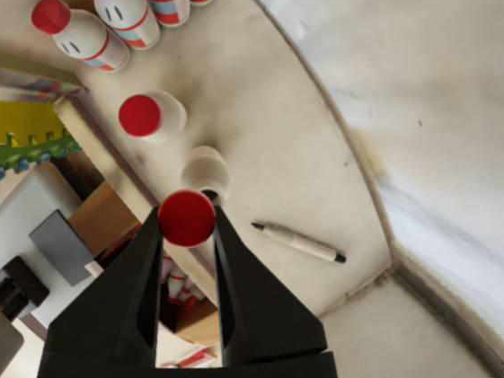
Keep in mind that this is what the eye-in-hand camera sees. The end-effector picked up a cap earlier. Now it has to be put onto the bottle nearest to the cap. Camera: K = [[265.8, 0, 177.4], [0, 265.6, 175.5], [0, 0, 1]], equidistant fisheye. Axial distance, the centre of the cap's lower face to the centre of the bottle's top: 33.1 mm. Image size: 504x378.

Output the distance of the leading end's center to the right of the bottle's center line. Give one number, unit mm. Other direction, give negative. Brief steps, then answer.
Leading end at (187, 215), bottle at (207, 203)
Gap along the axis ≈ 33.1 mm
Pushed straight on, it lands at (189, 195)
Its miss has a component of 17.7 px left
Scale that way ≈ 1.71 px/mm
Offset = 17.7 / 1.71 = 10.4 mm
=> -10.4
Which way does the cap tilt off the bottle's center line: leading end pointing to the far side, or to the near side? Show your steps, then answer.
Leading end at (187, 215)
10 mm back along its center line: (186, 218)
If it were straight, that would be at (186, 223)
The difference has a component of 4.7 px to the near side
At about 2.17 px/mm, that's 4.7 / 2.17 = 2.2 mm
Its rear end leans asin(2.2 / 10) = 13° that way, so its leading end points to the far side
=> far side
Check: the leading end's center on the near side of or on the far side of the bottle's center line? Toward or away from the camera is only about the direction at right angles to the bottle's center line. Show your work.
Leading end at (187, 215), bottle at (207, 203)
Gap along the axis ≈ 33.1 mm
Pushed straight on, it lands at (189, 195)
Its miss has a component of 8.0 px to the near side
Scale that way ≈ 1.63 px/mm
Offset = 8.0 / 1.63 = 4.9 mm
=> near side
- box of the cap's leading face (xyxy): [160, 188, 214, 241]
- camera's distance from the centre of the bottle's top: 15.6 cm
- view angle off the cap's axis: 8°
